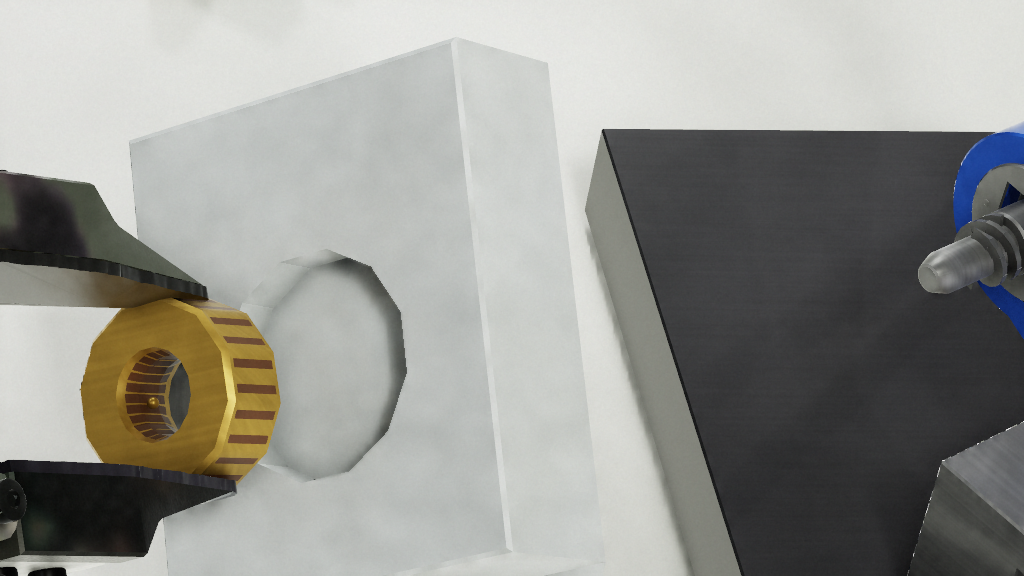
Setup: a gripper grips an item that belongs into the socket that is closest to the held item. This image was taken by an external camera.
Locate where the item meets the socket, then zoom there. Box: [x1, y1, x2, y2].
[0, 66, 510, 576]
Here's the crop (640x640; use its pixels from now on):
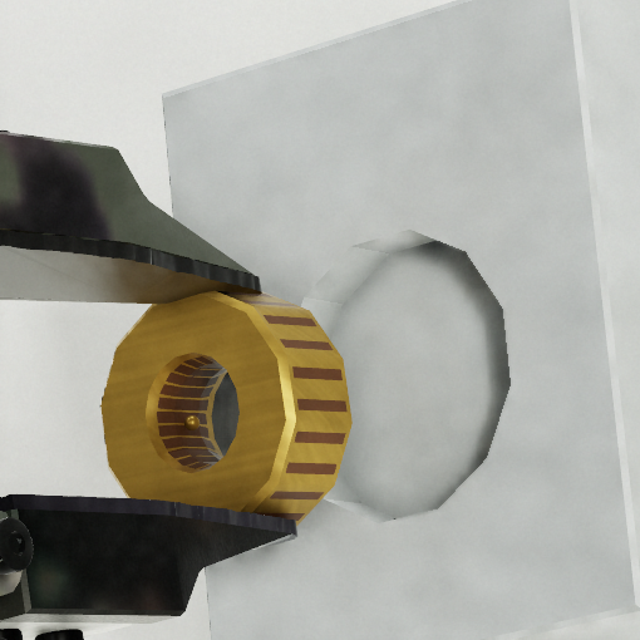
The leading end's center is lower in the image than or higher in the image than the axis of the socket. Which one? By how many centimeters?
0.70 cm lower
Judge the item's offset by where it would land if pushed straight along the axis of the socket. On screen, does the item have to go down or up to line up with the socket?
Up
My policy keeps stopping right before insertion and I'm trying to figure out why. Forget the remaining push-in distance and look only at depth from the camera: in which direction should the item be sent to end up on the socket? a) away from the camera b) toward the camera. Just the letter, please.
b
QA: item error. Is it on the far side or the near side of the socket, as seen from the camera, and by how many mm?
Far side, 14.1 mm
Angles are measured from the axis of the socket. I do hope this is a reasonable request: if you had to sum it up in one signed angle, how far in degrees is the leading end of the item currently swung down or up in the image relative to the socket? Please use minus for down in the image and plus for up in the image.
+4°
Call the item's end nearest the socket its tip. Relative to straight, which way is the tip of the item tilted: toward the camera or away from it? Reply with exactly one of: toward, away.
away
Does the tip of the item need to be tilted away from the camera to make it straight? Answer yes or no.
no
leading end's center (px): (257, 415)
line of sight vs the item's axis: 39°
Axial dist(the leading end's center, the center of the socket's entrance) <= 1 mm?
no
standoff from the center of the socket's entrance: 0.64 cm
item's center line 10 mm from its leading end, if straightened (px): (201, 407)
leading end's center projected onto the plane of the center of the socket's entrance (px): (292, 420)
